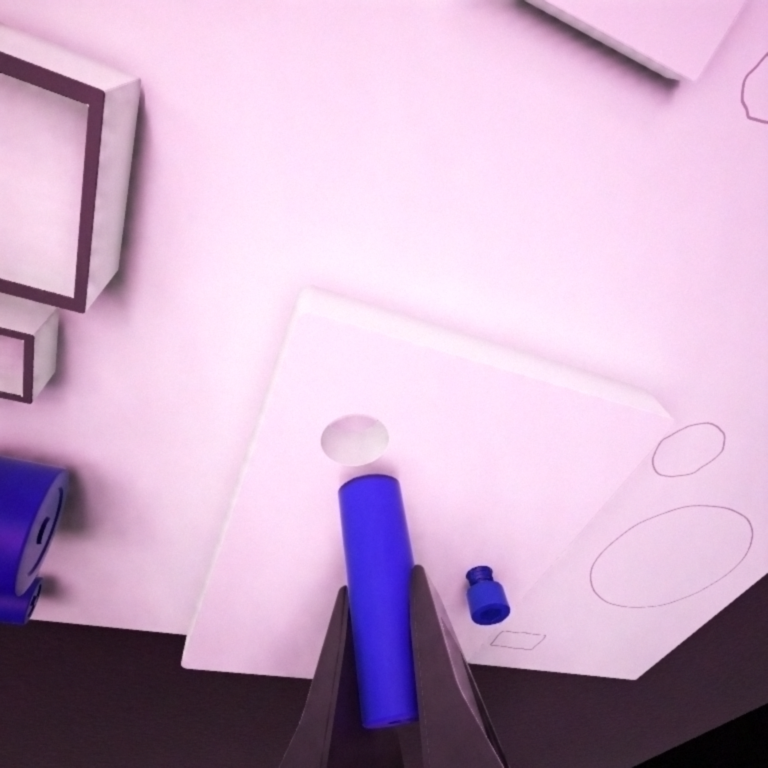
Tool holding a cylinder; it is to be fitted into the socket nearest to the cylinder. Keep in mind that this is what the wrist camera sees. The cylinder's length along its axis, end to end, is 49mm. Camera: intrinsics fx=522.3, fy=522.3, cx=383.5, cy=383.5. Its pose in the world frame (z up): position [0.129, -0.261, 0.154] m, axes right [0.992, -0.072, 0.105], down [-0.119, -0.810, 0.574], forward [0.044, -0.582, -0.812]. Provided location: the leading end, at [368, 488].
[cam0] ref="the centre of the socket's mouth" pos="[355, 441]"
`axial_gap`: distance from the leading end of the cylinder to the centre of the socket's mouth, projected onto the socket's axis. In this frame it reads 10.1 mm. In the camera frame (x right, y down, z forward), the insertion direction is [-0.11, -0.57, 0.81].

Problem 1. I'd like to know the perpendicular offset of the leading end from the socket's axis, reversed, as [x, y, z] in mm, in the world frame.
[-2.1, 6.9, 0.0]
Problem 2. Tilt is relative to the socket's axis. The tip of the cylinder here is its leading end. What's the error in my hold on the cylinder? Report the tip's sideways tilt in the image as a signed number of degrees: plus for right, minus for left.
-2.1°
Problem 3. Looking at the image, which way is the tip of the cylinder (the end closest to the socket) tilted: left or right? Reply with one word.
left
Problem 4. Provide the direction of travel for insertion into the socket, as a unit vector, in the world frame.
[0.00, 0.00, -1.00]
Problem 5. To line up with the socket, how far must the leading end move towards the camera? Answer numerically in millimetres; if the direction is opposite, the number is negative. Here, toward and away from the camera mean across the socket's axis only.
6.9
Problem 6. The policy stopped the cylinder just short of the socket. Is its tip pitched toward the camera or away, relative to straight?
Its tip is pitched toward the camera.
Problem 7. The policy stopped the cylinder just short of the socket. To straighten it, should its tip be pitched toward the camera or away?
Its tip should be pitched away from the camera.
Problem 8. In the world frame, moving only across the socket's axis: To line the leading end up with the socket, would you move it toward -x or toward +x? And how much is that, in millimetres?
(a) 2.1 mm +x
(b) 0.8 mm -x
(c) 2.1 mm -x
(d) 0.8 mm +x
c
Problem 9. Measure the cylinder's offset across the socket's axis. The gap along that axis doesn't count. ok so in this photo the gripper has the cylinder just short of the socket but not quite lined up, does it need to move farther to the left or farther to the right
farther to the left
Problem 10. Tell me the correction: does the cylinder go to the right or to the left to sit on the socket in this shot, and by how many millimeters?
To the left, 2.2 millimeters
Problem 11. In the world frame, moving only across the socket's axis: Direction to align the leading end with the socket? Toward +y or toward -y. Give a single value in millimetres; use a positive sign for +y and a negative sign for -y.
6.9
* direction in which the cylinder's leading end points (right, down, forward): [-0.15, -0.78, 0.61]
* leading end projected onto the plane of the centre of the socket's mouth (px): [365, 460]
